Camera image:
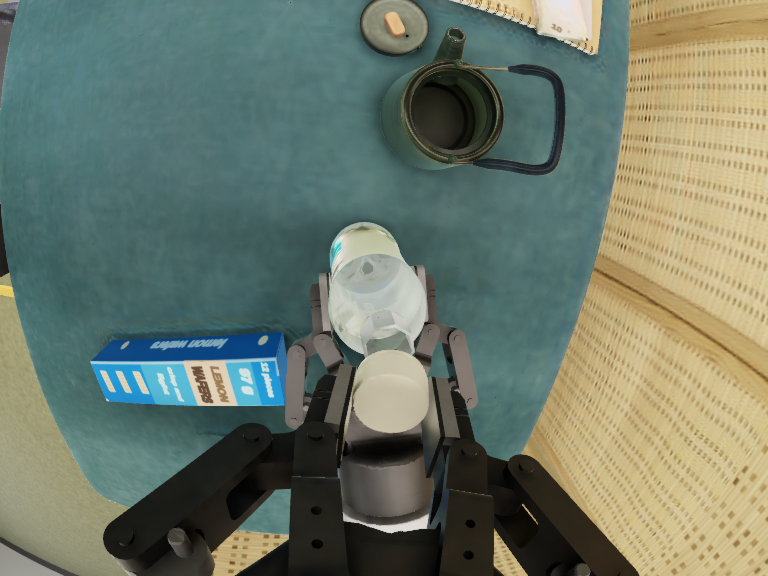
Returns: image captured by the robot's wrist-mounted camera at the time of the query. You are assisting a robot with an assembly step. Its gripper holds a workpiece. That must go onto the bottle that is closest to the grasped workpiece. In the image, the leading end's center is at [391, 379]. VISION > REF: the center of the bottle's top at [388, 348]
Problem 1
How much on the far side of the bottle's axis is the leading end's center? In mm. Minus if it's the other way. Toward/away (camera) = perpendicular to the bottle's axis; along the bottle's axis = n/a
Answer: 3
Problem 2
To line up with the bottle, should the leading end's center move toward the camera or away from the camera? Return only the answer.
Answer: Toward
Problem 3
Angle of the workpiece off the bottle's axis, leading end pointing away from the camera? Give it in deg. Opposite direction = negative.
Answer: 3
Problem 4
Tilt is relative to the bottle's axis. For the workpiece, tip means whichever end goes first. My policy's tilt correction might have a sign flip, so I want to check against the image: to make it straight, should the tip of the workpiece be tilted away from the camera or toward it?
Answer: The tip should be tilted toward the camera.
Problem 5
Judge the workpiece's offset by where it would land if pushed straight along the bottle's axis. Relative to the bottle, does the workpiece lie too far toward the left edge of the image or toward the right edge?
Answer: It lies too far toward the left edge.
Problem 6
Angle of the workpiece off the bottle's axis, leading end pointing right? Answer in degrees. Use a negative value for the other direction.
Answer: 9
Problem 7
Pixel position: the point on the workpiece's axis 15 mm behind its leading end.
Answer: [390, 400]
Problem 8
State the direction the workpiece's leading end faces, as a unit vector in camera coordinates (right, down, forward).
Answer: [0.04, -0.35, 0.94]
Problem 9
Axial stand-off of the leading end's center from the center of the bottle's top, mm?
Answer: 19 mm
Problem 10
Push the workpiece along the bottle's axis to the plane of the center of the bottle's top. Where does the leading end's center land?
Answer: [385, 355]
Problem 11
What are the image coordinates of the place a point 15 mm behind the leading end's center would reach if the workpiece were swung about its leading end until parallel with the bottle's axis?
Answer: [396, 400]
